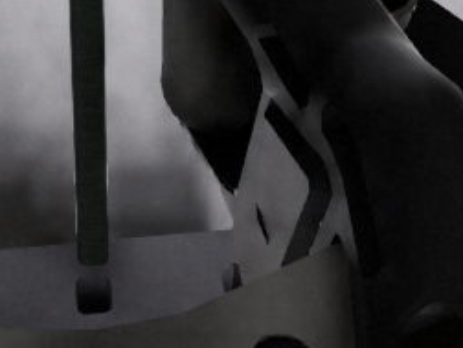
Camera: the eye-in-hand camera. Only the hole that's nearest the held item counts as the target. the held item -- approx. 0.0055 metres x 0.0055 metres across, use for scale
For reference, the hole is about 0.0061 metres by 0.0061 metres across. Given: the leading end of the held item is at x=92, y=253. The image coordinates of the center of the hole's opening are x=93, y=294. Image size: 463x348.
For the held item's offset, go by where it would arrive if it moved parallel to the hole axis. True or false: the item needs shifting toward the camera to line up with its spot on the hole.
True
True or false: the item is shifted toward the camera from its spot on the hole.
False
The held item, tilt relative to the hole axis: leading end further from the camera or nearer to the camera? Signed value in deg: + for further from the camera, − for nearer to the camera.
-4
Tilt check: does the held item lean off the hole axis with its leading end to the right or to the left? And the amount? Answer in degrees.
1° left
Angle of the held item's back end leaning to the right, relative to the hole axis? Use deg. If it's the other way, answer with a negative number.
1
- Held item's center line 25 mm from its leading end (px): x=90, y=160
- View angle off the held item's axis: 32°
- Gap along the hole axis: 1 mm
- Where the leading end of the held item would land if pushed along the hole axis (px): x=93, y=255
